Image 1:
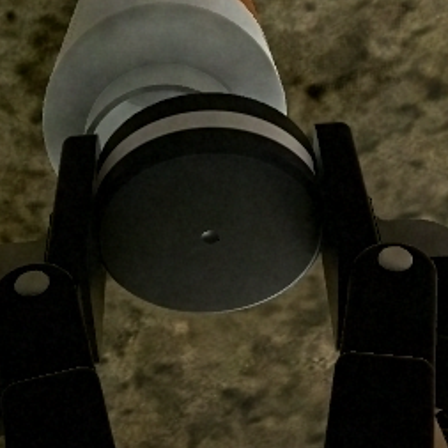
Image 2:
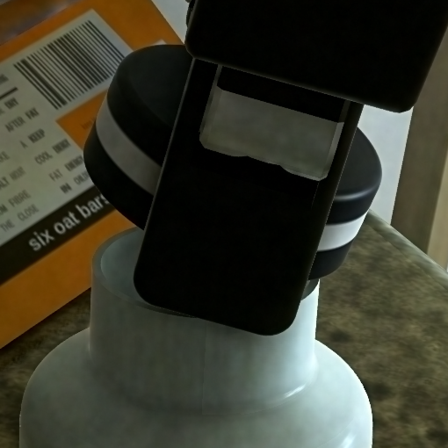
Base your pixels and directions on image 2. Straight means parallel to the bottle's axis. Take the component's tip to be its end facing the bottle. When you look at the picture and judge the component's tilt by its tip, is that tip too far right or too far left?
The tip is too far left.

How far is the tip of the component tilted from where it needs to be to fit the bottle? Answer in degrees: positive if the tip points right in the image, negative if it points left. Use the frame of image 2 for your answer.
-19°

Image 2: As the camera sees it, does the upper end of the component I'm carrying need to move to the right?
No

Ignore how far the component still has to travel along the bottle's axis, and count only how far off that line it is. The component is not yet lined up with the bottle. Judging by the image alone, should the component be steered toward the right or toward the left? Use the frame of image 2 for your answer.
Toward the left

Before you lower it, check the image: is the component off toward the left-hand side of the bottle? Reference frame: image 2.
No

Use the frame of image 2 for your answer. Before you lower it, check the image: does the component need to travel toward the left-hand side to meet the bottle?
Yes

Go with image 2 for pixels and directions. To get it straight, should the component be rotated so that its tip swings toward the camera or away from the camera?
Toward the camera

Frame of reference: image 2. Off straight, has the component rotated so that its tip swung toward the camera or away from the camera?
Away from the camera

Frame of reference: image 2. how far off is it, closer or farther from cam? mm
farther, 7 mm

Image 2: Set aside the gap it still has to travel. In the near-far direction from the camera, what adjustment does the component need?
Move it nearer the camera.
